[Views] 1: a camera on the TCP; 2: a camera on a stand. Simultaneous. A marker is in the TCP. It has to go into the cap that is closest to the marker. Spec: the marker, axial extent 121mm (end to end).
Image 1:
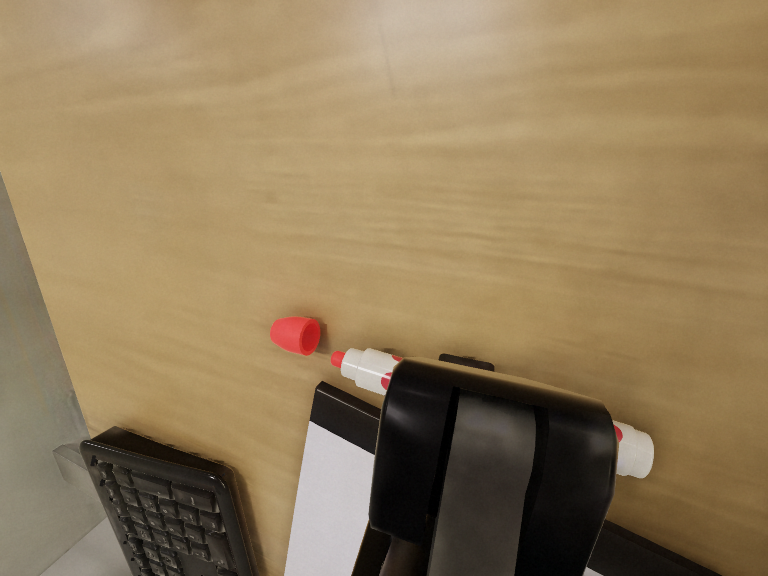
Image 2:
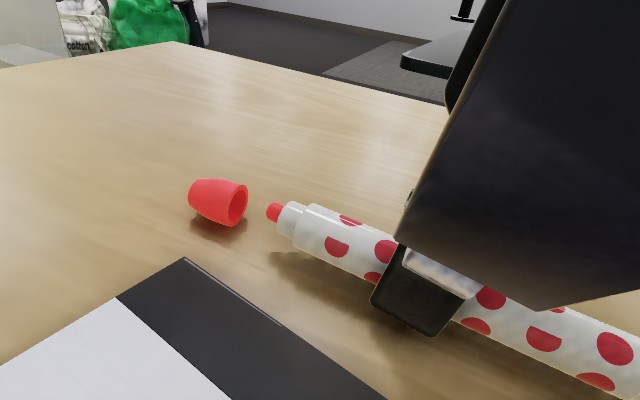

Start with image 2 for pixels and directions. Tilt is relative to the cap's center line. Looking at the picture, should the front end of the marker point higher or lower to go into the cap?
lower
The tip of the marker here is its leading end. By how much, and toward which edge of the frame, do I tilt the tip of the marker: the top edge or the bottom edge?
5.5° toward the bottom edge
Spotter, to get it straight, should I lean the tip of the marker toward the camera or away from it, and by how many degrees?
Toward the camera, 4.6°
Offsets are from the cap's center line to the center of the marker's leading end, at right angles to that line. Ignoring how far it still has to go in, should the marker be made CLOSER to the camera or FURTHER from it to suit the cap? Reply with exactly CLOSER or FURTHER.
FURTHER
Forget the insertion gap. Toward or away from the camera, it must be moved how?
Away from the camera
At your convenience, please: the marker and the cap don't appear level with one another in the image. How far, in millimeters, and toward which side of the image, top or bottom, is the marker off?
Toward the top, 2.4 mm
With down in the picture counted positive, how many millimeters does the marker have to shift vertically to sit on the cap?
2.4 mm
